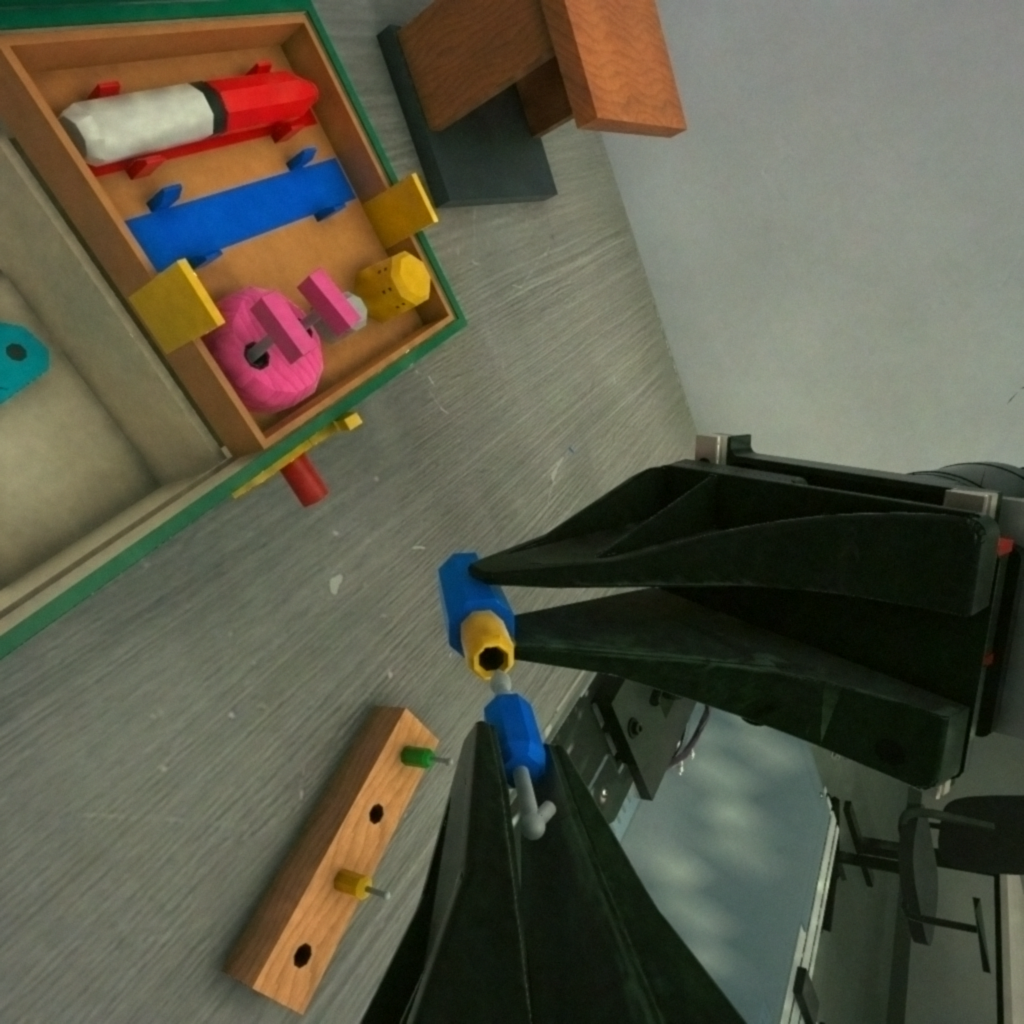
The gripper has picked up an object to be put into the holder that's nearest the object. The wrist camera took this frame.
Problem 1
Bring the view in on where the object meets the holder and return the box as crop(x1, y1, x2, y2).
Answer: crop(410, 570, 600, 760)
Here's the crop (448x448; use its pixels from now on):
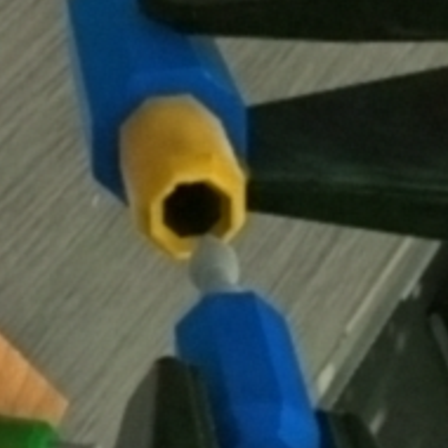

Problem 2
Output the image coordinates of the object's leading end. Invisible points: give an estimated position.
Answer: [207, 241]

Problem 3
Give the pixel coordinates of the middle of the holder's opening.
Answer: [193, 215]

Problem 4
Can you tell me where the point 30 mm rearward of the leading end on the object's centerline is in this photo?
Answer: [251, 434]

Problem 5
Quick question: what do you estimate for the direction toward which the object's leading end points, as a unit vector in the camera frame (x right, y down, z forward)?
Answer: [-0.13, -0.24, 0.96]

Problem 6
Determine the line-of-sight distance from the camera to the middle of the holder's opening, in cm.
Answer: 16.1 cm

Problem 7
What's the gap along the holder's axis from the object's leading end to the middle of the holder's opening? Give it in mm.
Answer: 11 mm

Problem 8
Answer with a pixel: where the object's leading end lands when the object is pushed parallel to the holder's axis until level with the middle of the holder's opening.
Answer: [192, 186]

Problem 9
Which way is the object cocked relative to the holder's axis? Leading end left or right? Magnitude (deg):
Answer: right, 1 degree

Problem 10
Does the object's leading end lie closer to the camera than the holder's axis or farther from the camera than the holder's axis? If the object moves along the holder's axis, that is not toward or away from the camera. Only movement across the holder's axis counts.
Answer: closer

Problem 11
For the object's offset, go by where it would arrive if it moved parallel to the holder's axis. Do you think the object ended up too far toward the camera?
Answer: Yes

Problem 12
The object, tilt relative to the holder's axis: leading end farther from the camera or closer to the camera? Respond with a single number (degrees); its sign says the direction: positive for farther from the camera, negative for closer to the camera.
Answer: 1
